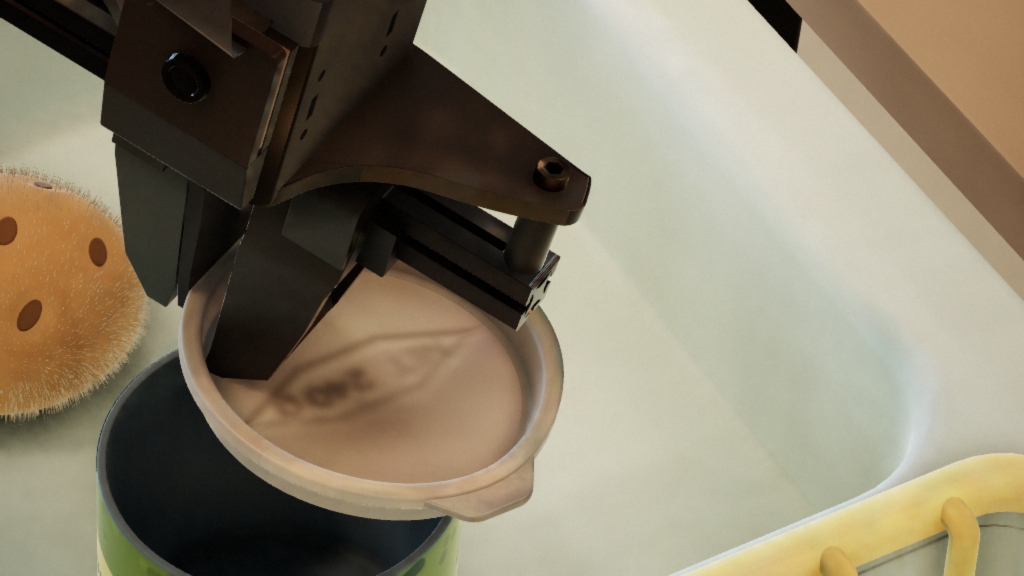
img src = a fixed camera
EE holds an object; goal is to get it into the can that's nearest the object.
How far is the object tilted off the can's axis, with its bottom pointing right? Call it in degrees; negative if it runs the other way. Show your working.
Bottom at [365, 390]
10 mm back along its center line: [375, 348]
If it were straight, that would be at [367, 349]
The difference has a component of 7.4 px right
At about 6.08 px/mm, that's 7.4 / 6.08 = 1.2 mm
Its rear end leans asin(1.2 / 10) = 7° that way, so its bottom points left
Answer: -7
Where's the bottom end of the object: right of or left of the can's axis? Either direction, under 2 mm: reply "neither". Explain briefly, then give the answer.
Bottom at [365, 390], can at [281, 459]
Gap along the axis ≈ 22.7 mm
Pushed straight in, it lands at [359, 480]
Its miss has a component of 78.6 px right
Scale that way ≈ 5.86 px/mm
Offset = 78.6 / 5.86 = 13.4 mm
Answer: Right
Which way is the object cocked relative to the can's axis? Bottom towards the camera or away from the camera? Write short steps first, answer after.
If it were straight, the object would be seen about 43° from end-on
It's seen about 46° from end-on
Its rear end leans 46 - 43 = 3° away from the camera, so its bottom points towards the camera
Answer: Towards
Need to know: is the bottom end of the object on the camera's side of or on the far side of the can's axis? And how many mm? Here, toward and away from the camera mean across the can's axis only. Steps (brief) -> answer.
Bottom at [365, 390], can at [281, 459]
Gap along the axis ≈ 22.7 mm
Pushed straight in, it lands at [359, 480]
Its miss has a component of 17.8 px towards the camera
Scale that way ≈ 4.39 px/mm
Offset = 17.8 / 4.39 = 4.1 mm
Answer: Camera's side, 4.1 mm
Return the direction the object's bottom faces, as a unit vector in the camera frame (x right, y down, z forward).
[-0.19, 0.71, 0.68]
